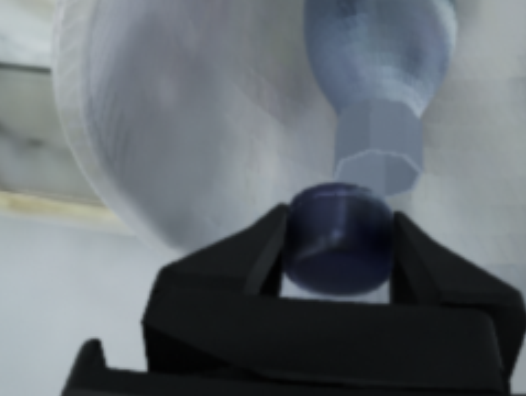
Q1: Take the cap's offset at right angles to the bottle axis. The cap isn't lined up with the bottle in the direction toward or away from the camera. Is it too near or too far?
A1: Too far
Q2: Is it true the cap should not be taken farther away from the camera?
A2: Yes
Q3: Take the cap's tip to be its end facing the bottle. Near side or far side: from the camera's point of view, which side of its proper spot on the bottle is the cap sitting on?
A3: Far side
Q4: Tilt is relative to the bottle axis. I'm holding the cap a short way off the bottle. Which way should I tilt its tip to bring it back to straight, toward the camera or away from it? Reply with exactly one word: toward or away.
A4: toward
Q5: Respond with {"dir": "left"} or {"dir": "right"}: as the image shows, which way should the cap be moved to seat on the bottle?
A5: {"dir": "right"}
